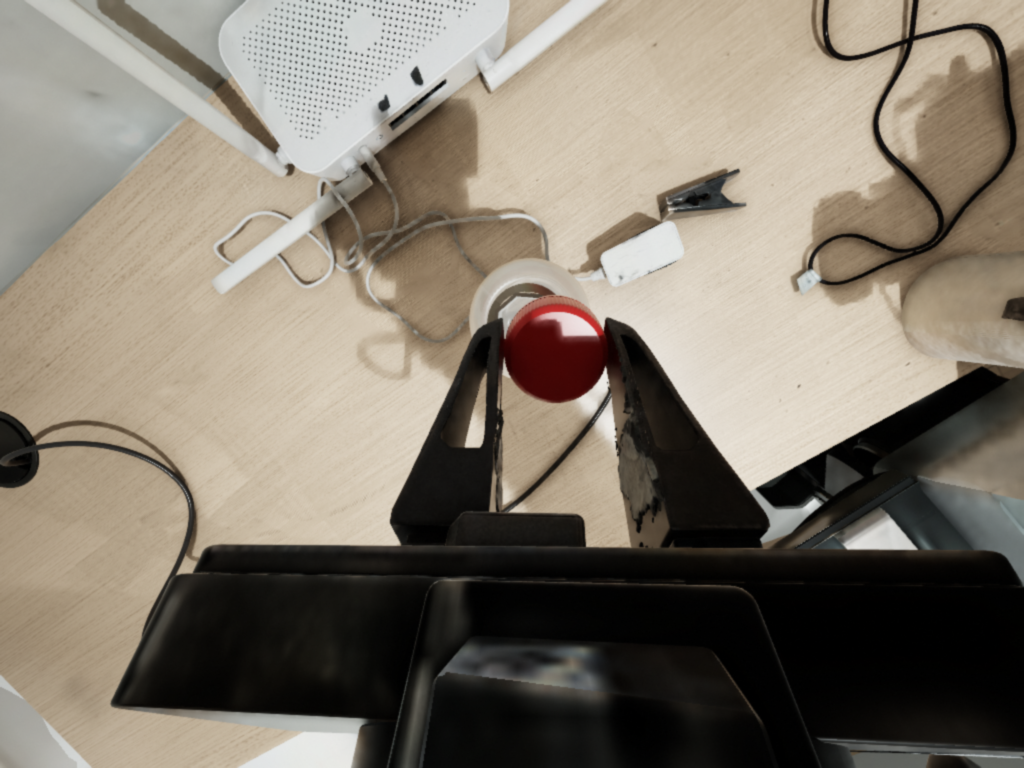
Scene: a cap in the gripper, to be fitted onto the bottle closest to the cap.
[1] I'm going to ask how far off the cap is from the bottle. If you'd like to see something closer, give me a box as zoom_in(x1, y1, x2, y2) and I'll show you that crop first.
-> zoom_in(480, 260, 660, 440)
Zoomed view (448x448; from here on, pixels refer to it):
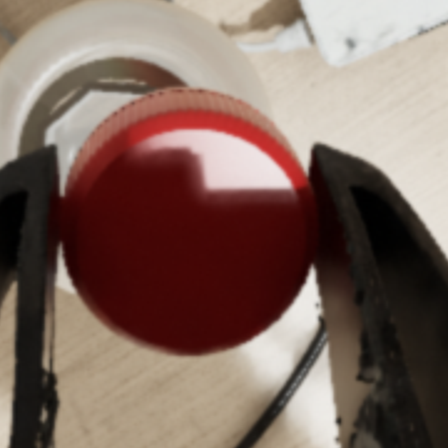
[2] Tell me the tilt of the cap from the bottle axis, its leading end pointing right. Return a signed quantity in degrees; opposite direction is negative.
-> -1
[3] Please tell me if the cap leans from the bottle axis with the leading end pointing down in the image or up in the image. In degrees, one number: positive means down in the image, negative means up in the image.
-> -9
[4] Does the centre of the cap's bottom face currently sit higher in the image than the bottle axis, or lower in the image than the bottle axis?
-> lower
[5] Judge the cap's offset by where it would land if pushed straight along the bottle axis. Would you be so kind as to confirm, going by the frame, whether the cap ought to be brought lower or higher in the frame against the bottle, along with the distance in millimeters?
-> Higher, 4.4 mm
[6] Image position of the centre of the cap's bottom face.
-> [183, 206]
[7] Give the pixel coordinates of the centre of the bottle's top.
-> [114, 165]
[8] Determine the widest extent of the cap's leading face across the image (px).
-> 238 px
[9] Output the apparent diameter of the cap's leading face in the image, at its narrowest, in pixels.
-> 228 px
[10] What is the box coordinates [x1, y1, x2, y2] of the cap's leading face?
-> [65, 86, 302, 317]
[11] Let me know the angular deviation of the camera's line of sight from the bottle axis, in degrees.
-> 3°
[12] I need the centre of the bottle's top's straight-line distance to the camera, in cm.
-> 14.6 cm
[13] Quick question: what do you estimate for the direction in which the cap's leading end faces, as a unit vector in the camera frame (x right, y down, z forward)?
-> [0.05, -0.35, 0.94]
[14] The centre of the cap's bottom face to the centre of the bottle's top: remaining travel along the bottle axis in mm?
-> Can't tell exactly when looking along the axis: roughly 16 to 32 mm. A look from the side would help.
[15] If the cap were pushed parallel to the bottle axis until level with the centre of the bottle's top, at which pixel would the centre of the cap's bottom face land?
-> [178, 195]
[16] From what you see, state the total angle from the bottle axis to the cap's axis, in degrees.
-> 9°
